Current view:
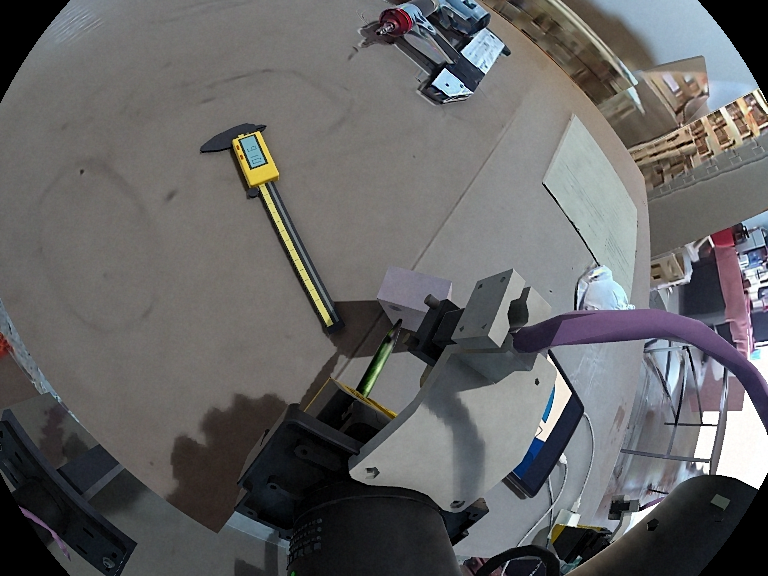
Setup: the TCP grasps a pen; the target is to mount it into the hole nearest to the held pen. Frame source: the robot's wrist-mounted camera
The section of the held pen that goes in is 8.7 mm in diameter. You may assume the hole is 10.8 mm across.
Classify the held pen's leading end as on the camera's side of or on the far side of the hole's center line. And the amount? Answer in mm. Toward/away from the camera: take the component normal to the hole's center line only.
Hard to tell from this view: probably between 7.0 mm to the camera's side and 6.0 mm to the far side. A closer look or another angle would help.

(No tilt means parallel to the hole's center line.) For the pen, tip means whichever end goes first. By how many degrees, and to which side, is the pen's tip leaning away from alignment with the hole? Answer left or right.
7 degrees, right

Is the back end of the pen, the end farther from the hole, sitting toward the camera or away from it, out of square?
Toward the camera

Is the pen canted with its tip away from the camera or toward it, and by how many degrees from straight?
Tip away from the camera, 9°

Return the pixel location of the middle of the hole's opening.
(394, 308)

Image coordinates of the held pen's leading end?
(401, 318)

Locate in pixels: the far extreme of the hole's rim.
(394, 309)

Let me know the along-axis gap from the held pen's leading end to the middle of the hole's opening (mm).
6.4 mm

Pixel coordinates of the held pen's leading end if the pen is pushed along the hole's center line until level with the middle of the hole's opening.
(404, 310)
